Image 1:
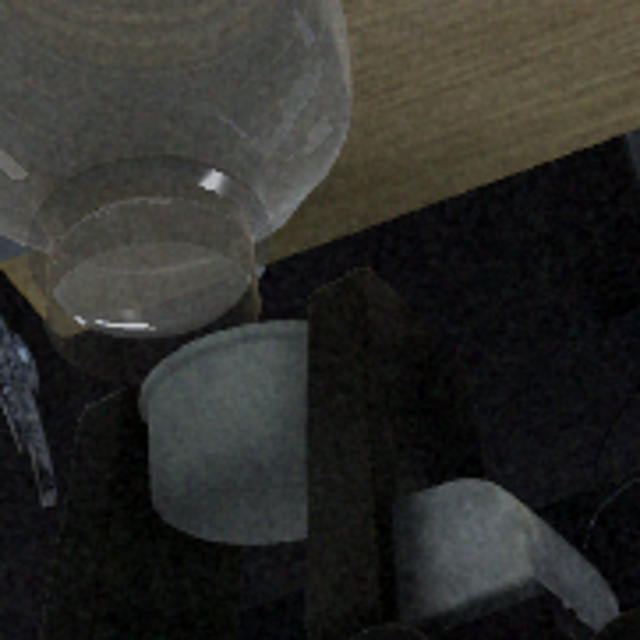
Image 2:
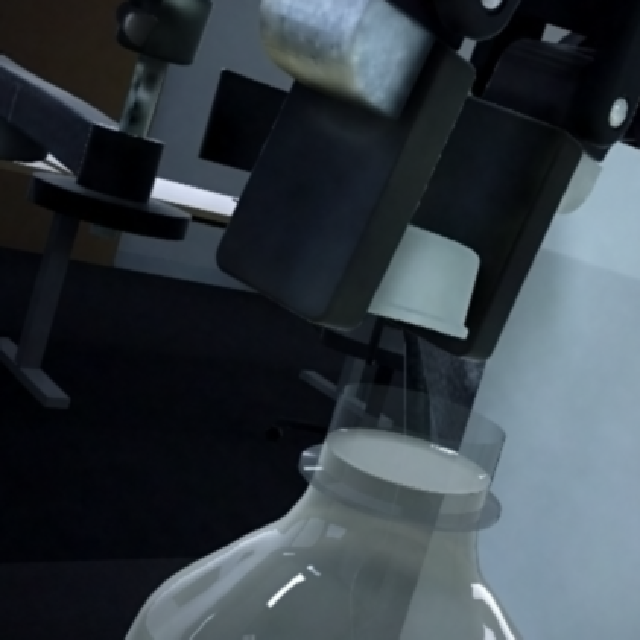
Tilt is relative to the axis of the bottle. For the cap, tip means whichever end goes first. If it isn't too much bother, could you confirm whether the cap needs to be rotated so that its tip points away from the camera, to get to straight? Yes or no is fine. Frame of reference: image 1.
Yes
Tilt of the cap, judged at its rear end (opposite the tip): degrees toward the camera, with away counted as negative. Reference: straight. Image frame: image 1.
-9°
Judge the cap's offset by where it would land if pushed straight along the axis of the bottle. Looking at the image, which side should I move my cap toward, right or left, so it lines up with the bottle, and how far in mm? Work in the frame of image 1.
Left, 12.4 mm
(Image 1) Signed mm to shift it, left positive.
12.4 mm
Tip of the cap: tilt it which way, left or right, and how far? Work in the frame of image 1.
2° to the left
